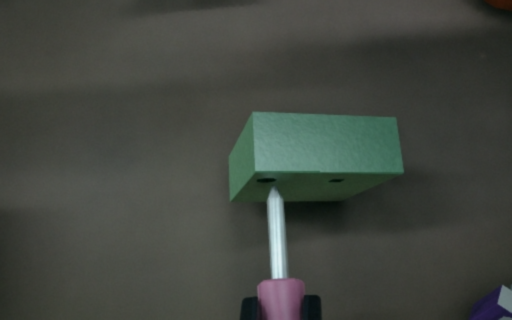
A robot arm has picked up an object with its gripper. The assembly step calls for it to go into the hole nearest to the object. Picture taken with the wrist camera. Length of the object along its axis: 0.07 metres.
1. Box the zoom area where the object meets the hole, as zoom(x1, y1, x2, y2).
zoom(230, 160, 330, 260)
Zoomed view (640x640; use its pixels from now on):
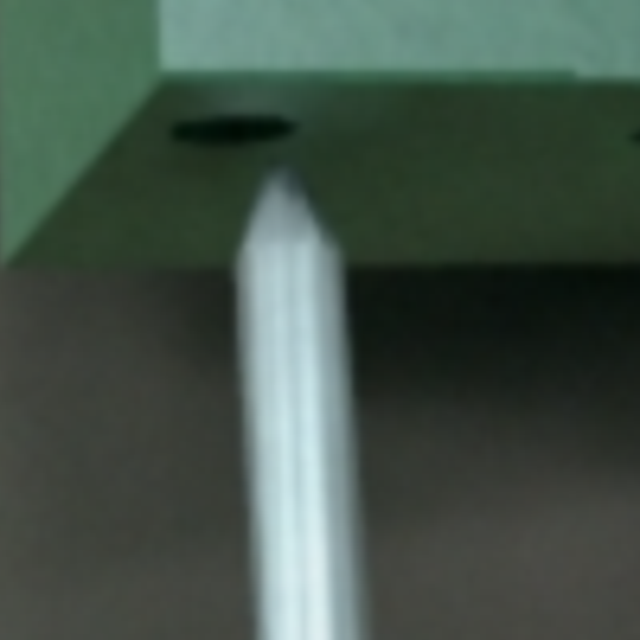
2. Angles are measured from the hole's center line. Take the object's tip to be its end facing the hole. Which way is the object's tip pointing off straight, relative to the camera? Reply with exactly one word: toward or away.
away
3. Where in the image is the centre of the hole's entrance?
(232, 130)
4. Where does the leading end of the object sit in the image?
(282, 166)
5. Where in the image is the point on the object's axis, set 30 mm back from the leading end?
(310, 588)
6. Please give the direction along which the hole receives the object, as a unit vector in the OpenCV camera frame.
[-0.04, -0.96, 0.27]
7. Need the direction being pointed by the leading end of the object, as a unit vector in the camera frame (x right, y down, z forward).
[-0.04, -0.90, 0.42]
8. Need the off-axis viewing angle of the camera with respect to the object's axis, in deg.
69°
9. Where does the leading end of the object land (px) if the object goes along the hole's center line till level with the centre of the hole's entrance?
(280, 144)
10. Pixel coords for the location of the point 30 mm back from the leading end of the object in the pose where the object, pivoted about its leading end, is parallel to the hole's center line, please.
(306, 598)
